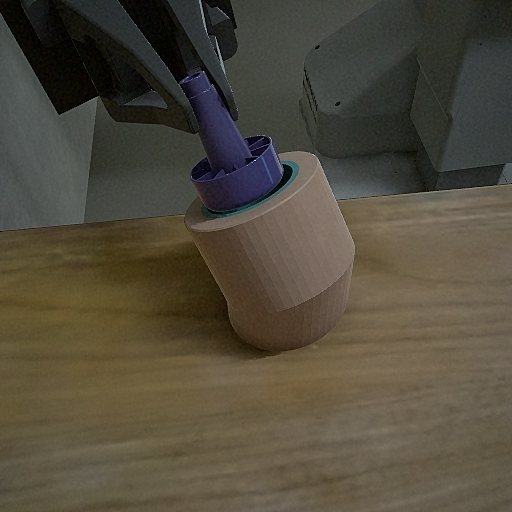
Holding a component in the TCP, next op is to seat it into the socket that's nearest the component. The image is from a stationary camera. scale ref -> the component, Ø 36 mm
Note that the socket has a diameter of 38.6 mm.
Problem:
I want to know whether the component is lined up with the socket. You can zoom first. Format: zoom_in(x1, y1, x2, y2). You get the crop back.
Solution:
zoom_in(90, 50, 340, 300)
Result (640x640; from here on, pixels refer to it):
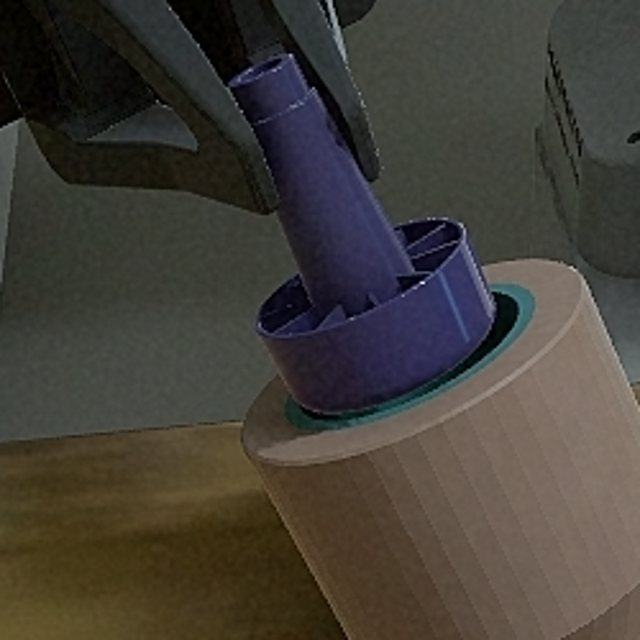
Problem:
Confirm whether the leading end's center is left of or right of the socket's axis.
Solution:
left
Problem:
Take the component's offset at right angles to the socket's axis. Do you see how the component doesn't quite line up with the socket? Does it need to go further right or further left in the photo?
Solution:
It needs to go further right.
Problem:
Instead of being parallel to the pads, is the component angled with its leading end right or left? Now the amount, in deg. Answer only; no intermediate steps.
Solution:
right, 1°
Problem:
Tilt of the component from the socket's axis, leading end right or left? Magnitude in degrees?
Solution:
left, 1°
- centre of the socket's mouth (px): (408, 354)
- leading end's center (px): (398, 359)
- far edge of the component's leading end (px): (383, 327)
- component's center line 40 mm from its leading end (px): (289, 131)
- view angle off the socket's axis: 70°
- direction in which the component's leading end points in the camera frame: [0.40, 0.80, 0.44]
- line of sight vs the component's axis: 69°
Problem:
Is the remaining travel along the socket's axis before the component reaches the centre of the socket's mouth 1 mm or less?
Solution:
yes
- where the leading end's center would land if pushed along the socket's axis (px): (400, 363)
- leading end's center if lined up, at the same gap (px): (406, 350)
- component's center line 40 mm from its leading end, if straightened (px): (286, 131)
